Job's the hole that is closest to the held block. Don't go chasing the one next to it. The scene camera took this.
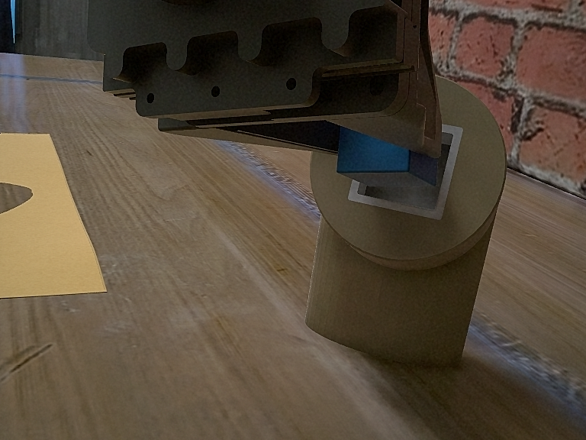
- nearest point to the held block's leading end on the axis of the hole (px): (403, 160)

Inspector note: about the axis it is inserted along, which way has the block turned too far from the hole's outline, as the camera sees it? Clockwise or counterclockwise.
counterclockwise

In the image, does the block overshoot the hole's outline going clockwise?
No.
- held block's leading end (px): (404, 151)
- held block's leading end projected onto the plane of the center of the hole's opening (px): (405, 154)

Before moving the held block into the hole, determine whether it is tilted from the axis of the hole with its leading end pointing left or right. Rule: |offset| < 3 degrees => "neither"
right

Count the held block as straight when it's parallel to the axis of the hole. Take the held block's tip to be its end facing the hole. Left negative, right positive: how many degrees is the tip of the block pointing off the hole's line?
18°

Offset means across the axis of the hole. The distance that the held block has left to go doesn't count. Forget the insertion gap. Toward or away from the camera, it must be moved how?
Toward the camera

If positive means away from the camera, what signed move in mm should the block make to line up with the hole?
-3.2 mm
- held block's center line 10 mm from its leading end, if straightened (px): (402, 143)
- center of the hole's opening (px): (404, 164)
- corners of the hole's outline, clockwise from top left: (375, 119), (453, 133), (435, 210), (356, 193)
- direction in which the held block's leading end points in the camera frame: [0.53, 0.14, 0.84]
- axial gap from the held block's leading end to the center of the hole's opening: 4.6 mm
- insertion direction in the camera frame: [0.24, 0.17, 0.96]
